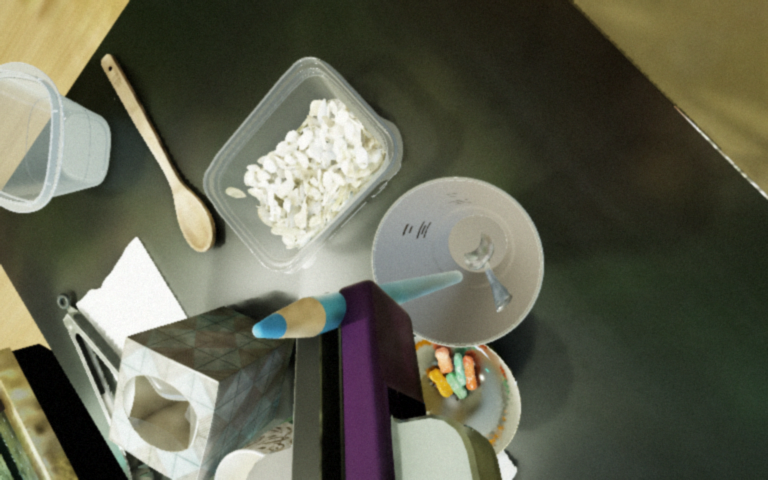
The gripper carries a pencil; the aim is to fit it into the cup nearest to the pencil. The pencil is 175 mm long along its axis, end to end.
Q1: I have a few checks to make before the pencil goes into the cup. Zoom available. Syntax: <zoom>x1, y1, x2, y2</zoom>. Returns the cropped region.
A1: <zoom>330, 120, 670, 460</zoom>
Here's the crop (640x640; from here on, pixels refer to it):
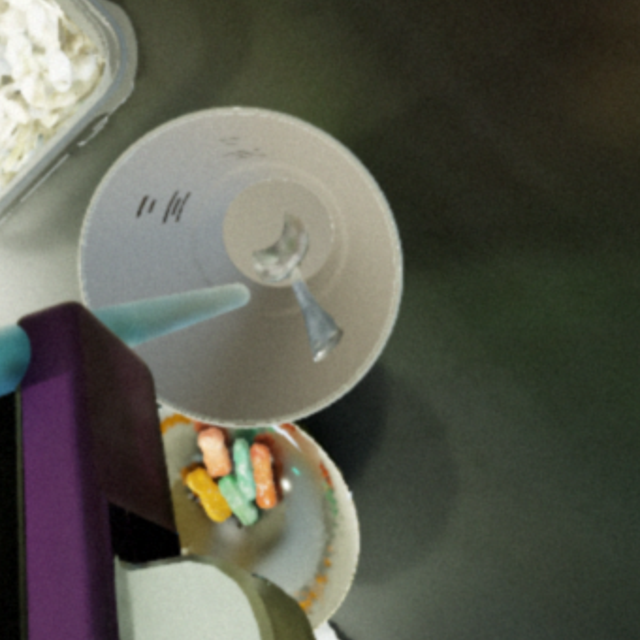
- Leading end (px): (238, 294)
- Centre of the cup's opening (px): (229, 269)
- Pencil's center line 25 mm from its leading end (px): (223, 298)
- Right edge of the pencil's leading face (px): (250, 295)
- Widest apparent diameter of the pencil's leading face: 24 px
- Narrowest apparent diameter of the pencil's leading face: 23 px
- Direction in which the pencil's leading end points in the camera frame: [0.34, 0.04, 0.94]
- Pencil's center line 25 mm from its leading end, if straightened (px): (226, 308)
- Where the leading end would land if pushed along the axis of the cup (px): (240, 293)
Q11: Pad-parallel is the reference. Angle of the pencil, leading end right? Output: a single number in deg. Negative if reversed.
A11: 0
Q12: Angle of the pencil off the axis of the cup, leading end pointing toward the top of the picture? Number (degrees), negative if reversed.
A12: -6
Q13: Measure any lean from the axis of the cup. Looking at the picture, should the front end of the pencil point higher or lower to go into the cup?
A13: higher
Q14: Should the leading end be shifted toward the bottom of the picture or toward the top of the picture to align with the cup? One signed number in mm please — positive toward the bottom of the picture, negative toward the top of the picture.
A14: -7.0
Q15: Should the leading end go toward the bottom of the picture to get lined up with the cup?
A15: No
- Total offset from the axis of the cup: 7.8 mm
